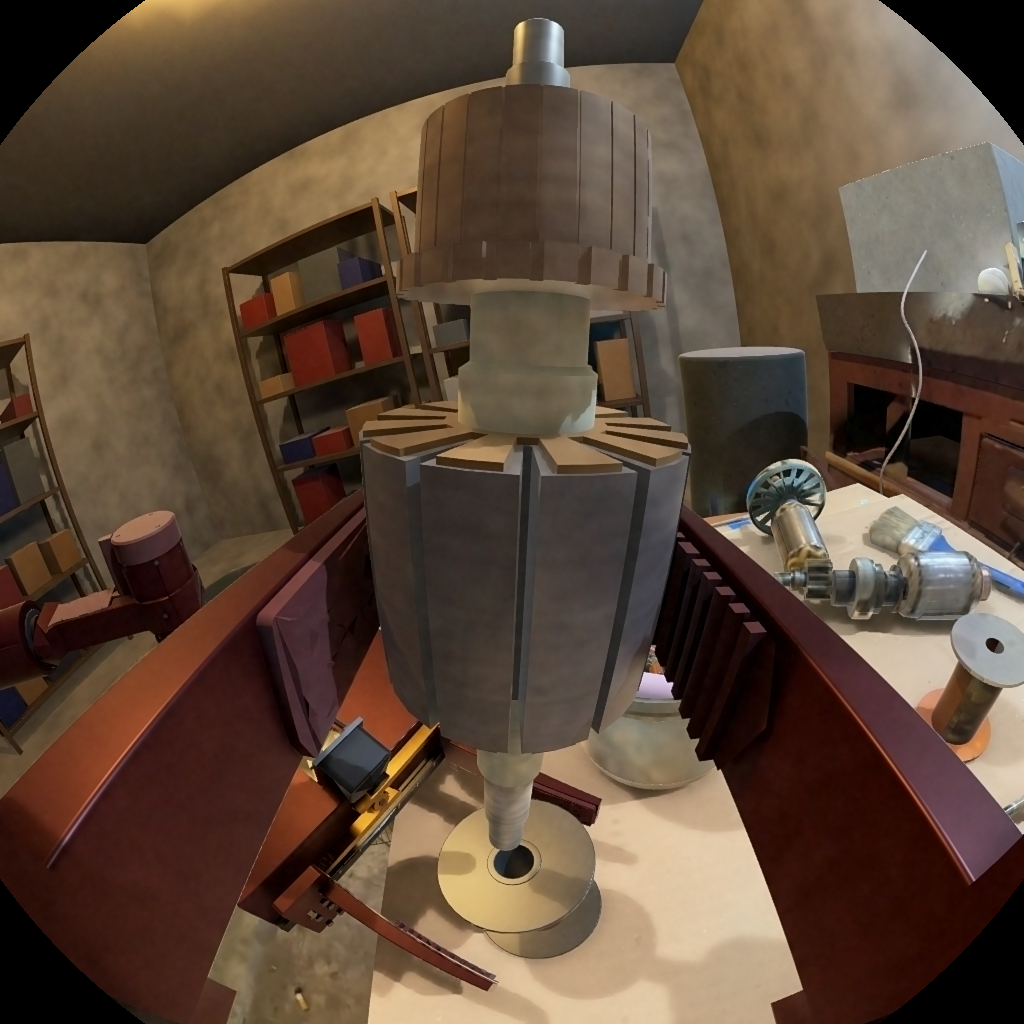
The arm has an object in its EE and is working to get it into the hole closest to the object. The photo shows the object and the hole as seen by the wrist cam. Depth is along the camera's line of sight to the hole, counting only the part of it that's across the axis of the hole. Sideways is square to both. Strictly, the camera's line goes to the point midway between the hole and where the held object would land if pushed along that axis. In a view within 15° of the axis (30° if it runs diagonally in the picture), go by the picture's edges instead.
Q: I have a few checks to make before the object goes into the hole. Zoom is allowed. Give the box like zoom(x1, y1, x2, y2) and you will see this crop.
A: zoom(460, 790, 590, 920)
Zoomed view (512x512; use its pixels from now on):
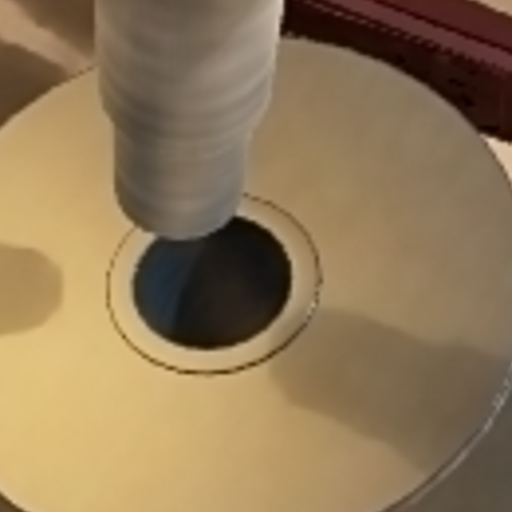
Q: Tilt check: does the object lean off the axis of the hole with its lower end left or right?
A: left
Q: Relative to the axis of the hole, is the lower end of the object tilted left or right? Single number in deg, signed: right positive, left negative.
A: -11
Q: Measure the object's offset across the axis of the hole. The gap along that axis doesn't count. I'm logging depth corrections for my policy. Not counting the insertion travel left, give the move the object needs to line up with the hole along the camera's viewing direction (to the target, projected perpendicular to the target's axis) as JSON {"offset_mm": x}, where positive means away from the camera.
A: {"offset_mm": 1.0}
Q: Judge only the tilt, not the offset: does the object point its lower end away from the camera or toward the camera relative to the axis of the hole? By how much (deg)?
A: away, 6°
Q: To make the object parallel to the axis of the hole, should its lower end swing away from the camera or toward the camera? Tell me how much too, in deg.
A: toward, 6°
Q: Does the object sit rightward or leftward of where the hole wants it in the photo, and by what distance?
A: Rightward, 1.2 mm
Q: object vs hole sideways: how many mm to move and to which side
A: 1.2 mm, left
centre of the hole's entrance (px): (211,280)
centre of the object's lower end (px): (178,189)
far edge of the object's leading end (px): (153,140)
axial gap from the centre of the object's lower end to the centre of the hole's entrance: 21.9 mm
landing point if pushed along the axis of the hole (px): (229,284)
